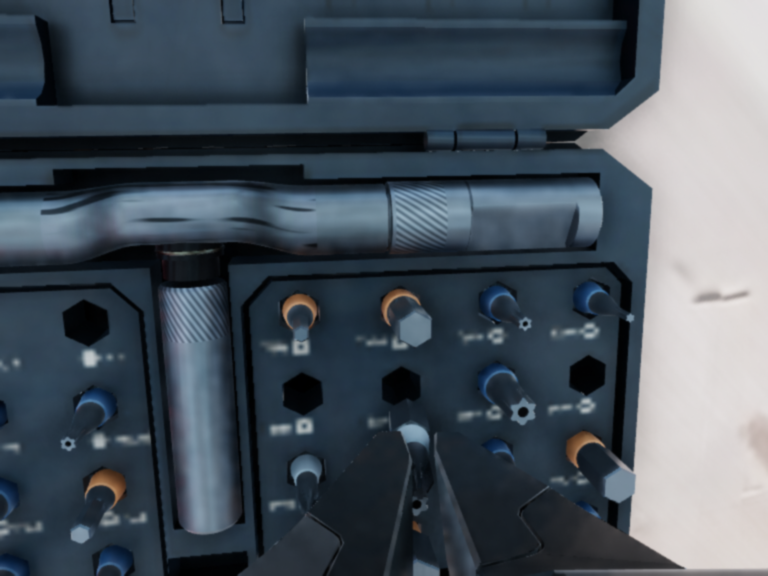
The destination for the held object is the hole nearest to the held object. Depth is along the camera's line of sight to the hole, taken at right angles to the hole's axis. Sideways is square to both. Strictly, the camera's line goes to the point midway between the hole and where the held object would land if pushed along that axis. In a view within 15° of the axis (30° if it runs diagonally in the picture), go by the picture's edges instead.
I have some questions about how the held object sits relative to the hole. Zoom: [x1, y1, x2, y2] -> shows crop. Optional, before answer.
[300, 340, 490, 530]
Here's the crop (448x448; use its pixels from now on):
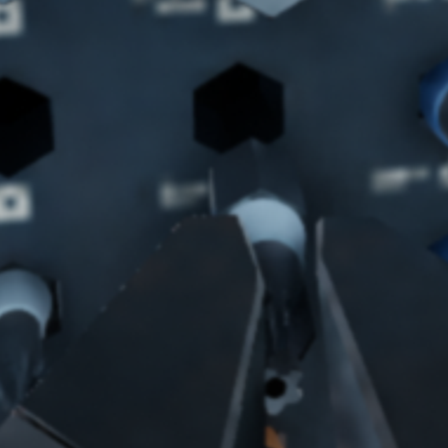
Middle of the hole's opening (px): x=239, y=112
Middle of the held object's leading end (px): x=251, y=178
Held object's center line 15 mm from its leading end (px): x=268, y=275
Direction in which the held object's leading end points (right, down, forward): [-0.04, -0.24, 0.97]
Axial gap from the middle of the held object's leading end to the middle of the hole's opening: 2.8 mm
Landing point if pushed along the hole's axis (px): x=245, y=164
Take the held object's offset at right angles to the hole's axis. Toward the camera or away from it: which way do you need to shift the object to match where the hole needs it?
Toward
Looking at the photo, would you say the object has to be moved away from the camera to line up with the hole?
No
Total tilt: 6.0°
